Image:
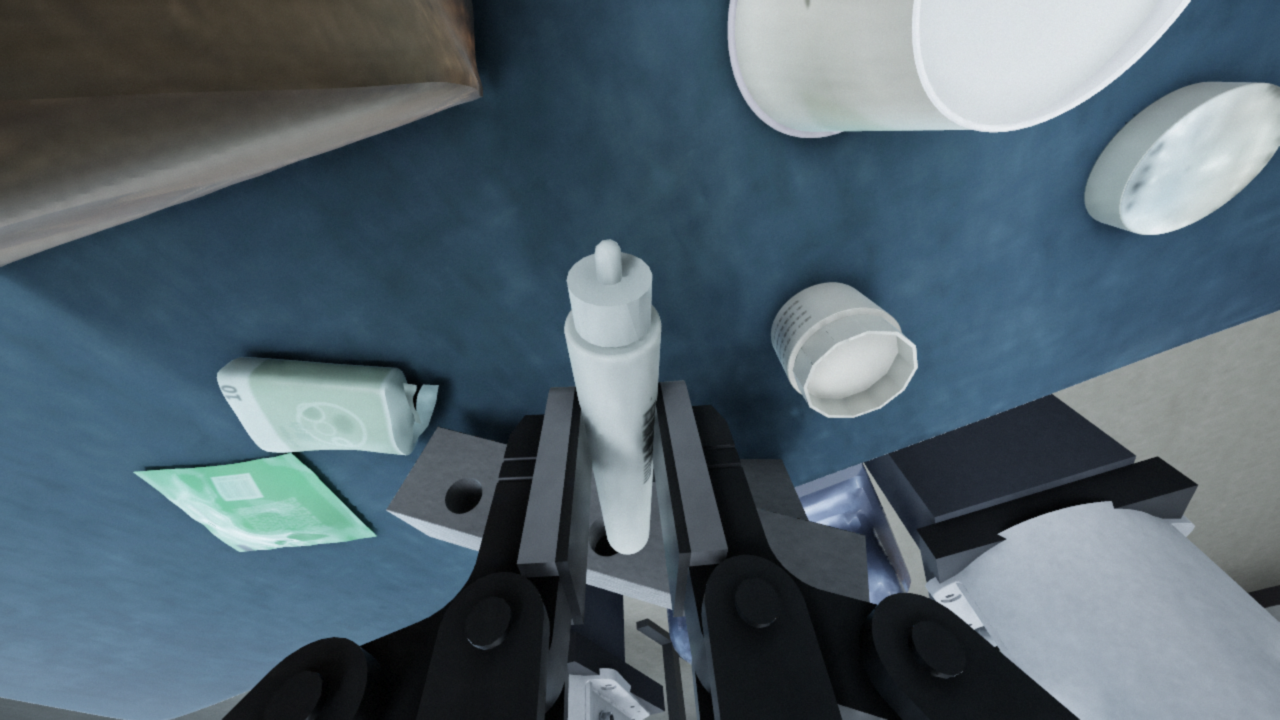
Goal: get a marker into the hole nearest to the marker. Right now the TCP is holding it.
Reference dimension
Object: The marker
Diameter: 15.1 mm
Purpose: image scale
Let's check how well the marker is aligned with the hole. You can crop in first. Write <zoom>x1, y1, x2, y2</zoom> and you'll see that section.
<zoom>520, 450, 730, 660</zoom>
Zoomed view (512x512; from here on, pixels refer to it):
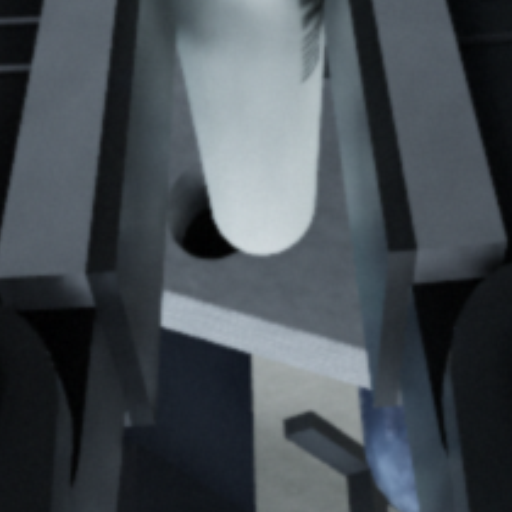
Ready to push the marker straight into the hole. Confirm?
Not yet. Swing the marker's rear end 3 deg toward the bottom of the picture, pivoting on its leading end. Move the marker 10.0 mm to the left and 7.2 mm toward the top of the picture. Then push it straight in.
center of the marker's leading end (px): (263, 200)
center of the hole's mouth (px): (212, 208)
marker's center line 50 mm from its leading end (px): (253, 56)
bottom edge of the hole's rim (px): (210, 259)
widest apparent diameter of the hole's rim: 100 px
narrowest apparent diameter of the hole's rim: 93 px
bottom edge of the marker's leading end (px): (262, 256)
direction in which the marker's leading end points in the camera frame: [0.00, 0.64, 0.77]
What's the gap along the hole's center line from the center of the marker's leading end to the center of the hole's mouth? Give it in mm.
Hard to tell from nearly end-on: about 28 to 48 mm. A side view would settle it.
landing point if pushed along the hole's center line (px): (268, 252)
